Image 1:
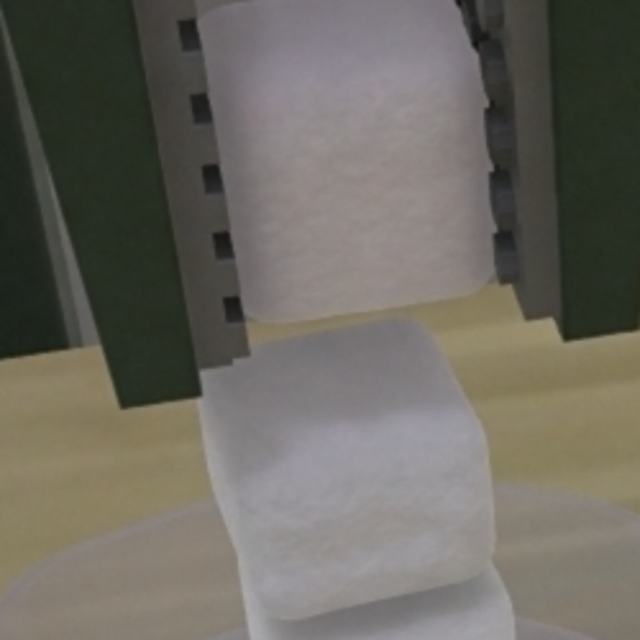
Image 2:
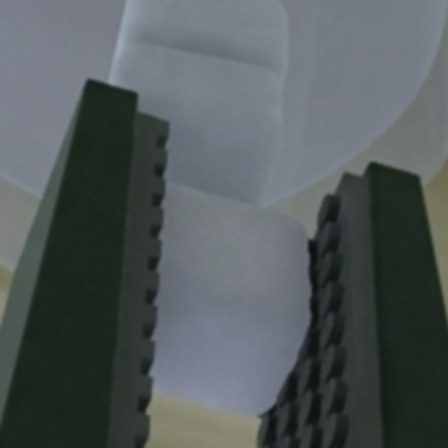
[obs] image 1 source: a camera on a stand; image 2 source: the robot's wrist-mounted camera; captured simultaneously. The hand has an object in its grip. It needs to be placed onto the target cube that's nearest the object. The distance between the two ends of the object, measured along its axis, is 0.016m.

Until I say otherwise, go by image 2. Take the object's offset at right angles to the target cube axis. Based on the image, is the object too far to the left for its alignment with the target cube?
No

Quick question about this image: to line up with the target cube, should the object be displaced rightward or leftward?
It should be displaced leftward.

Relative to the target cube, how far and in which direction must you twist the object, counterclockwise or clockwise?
Twist it 5° counterclockwise.

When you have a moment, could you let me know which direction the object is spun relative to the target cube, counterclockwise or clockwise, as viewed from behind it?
Clockwise

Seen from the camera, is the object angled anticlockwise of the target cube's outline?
No
